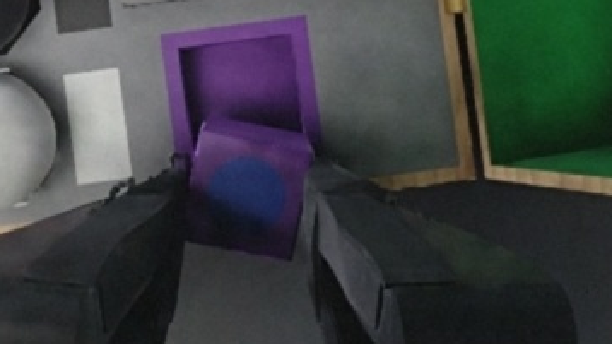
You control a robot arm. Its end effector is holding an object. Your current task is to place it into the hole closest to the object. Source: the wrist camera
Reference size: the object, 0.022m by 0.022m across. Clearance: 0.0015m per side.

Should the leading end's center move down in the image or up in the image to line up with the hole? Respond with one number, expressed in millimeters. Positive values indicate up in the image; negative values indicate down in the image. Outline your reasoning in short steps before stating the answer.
Leading end at (247, 174), hole at (242, 98)
Gap along the axis ≈ 2.0 mm
Pushed straight in, it lands at (247, 173)
Its miss has a component of 75.0 px down in the image
Scale that way ≈ 4.62 px/mm
Offset = 75.0 / 4.62 = 16.2 mm
=> 16.2

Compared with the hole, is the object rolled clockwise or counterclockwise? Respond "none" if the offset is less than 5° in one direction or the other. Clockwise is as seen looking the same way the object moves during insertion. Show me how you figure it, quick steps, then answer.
Across its leading end, its midline runs from (197, 163) to (297, 184)
Matched to the hole, that would run from (196, 179) to (298, 168)
So it's rolled about 18° clockwise
=> clockwise

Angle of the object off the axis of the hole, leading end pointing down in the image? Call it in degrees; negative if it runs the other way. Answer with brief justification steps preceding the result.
Leading end at (247, 174)
20 mm back along its center line: (246, 194)
If it were straight, that would be at (246, 184)
The difference has a component of 9.9 px down in the image
At about 5.26 px/mm, that's 9.9 / 5.26 = 1.9 mm
Its rear end leans asin(1.9 / 20) = 5° that way, so its leading end points up in the image
=> -5

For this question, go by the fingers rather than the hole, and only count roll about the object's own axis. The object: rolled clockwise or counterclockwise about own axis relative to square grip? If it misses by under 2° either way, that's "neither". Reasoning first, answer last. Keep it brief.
Across its leading end, its midline runs from (197, 163) to (297, 184)
Square in the fingers, that would run from (196, 173) to (298, 174)
So it's rolled about 11° clockwise
=> clockwise

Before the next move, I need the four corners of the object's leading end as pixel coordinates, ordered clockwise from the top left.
(207, 113), (308, 134), (287, 233), (187, 213)

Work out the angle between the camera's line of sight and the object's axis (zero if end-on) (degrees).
11°

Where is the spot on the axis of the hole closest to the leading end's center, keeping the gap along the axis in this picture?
(242, 98)
